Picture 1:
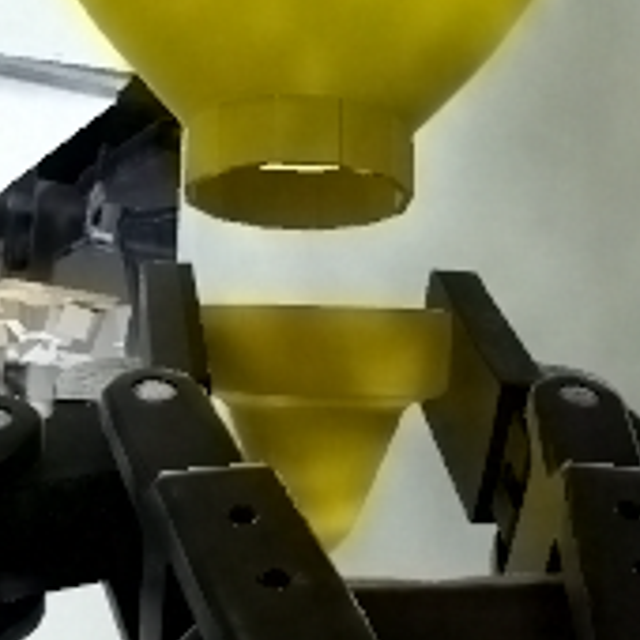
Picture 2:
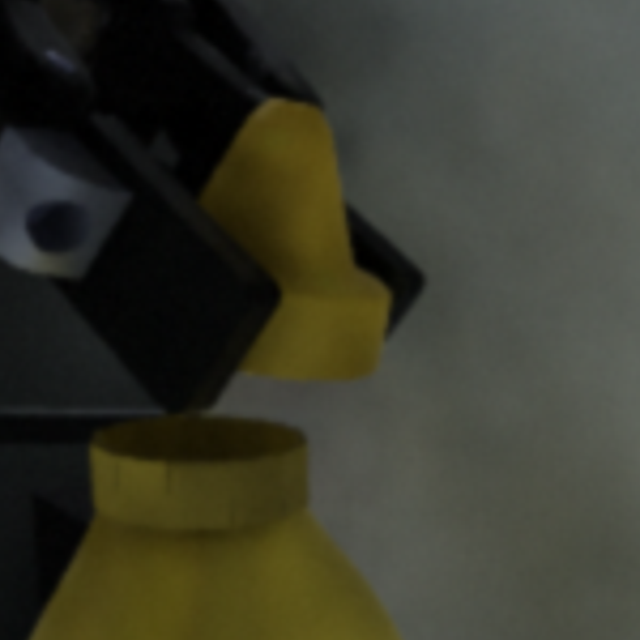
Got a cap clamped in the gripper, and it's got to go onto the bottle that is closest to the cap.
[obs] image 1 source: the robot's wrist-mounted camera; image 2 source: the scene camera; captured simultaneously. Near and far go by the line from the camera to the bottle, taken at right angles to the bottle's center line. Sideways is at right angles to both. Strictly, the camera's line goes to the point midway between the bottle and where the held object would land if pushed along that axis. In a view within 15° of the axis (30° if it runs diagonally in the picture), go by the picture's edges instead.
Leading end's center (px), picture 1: (317, 308)
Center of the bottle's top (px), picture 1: (297, 199)
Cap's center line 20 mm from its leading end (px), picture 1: (313, 447)
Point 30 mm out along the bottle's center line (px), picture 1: (292, 412)
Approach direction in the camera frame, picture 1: [0.05, -0.98, 0.18]
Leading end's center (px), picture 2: (250, 342)
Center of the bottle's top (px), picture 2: (198, 437)
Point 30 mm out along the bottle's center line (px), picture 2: (196, 230)
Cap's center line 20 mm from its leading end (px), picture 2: (274, 207)
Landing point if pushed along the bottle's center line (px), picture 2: (252, 437)
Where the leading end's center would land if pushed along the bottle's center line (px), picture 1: (319, 214)
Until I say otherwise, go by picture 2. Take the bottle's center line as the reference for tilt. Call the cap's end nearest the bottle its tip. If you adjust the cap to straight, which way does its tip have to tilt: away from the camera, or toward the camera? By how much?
Toward the camera, 4.8 degrees
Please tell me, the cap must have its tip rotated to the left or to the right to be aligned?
To the right.
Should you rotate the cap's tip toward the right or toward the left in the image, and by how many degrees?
Toward the right, 9.9°
